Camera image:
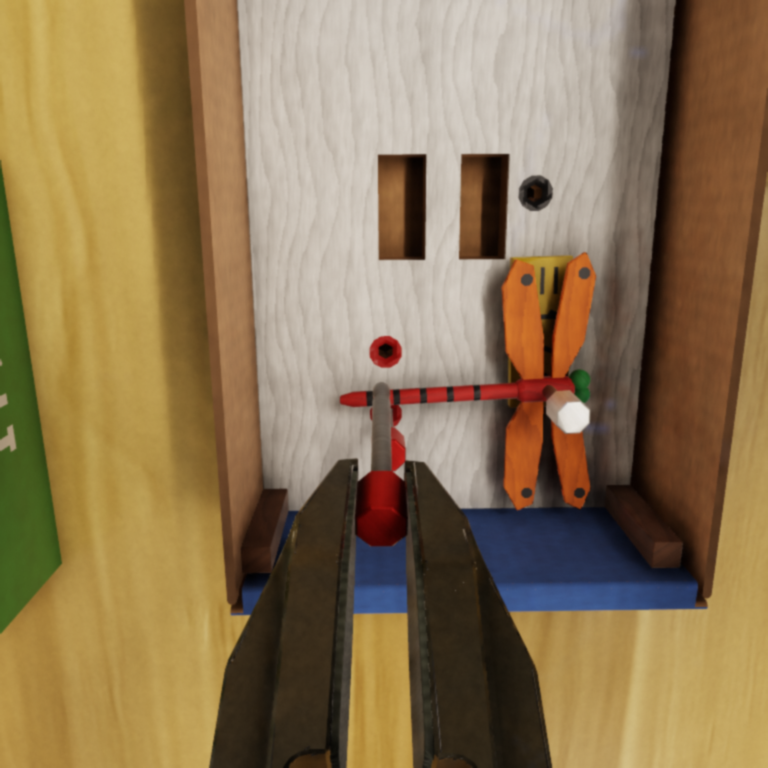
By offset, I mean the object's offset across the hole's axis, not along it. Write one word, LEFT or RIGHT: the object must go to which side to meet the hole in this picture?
RIGHT
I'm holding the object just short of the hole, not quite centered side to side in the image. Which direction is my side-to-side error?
Leftward.
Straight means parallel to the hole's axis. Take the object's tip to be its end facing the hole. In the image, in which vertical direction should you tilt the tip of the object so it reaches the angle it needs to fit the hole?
Down
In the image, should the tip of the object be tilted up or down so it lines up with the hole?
down
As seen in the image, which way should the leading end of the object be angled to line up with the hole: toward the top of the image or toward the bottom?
bottom
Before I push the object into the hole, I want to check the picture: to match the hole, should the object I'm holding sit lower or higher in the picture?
lower
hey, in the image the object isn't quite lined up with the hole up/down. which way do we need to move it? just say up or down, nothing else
down
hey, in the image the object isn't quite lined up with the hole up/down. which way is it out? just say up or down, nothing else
up
